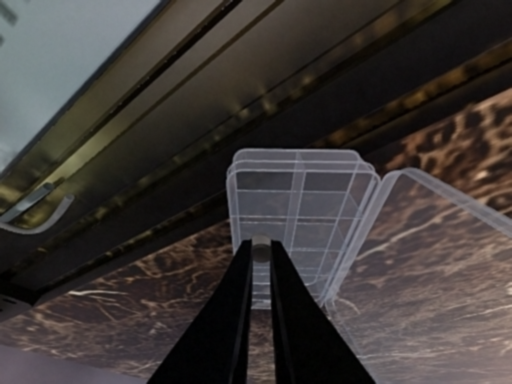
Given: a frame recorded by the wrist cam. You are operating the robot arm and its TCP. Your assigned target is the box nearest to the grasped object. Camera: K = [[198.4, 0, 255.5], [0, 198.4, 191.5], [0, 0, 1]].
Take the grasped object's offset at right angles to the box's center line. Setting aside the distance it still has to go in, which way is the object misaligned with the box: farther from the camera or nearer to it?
Farther
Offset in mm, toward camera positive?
-8.4 mm
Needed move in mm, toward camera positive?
8.4 mm
